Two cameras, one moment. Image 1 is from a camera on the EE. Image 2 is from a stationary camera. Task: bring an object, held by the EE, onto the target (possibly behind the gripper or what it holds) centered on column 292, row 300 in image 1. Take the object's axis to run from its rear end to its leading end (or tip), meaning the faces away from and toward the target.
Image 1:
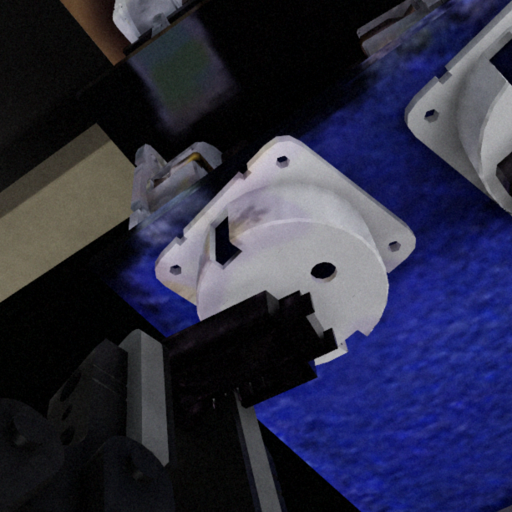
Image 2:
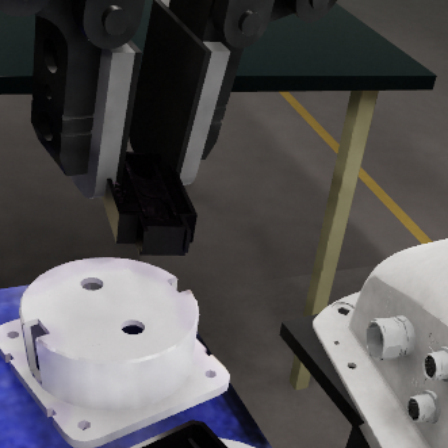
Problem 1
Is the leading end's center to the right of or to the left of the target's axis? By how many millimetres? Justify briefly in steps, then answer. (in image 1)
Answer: Leading end at x=235, y=347, target at x=292, y=300
Gap along the axis ≈ 18.0 mm
Pushed straight on, it lands at x=230, y=290
Its miss has a component of 60.0 px left
Scale that way ≈ 4.68 px/mm
Offset = 60.0 / 4.68 = 12.8 mm
Answer: 12.8 mm left
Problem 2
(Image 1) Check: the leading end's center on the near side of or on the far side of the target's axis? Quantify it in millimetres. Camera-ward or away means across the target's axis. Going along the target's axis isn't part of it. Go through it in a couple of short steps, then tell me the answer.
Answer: Image 1: leading end at x=235, y=347, target at x=292, y=300
Image 2: leading end at x=144, y=215, target at x=111, y=304
Let g be the gap along the axis, d the offset away from image 1's camera, and s the offset to the right in image 1
s ≈ -12.8 mm
In image 1 it looks 6.9 mm out along the axis: 0.63 g + 0.77 d + 0.05 s = 6.9
In image 2 it looks 7.7 mm across the axis (right is positive): -0.98 d - 0.21 s = 7.7
Solving: g = 18.2 mm, d = -5.1 mm
Answer: 5.1 mm to the near side
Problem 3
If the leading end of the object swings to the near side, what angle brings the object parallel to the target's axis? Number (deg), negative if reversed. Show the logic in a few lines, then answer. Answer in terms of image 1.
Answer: If it were straight, the object would be seen about 42° from end-on
It's seen about 38° from end-on
Its rear end leans 42 - 38 = 4° to the near side, so its leading end points to the far side
Answer: 4
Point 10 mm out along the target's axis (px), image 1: x=298, y=331
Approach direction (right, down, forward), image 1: [-0.01, -0.56, 0.83]
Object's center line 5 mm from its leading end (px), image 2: x=146, y=196
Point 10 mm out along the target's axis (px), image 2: x=111, y=270
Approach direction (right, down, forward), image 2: [-0.17, 0.72, 0.67]
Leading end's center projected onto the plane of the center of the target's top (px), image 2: x=143, y=278
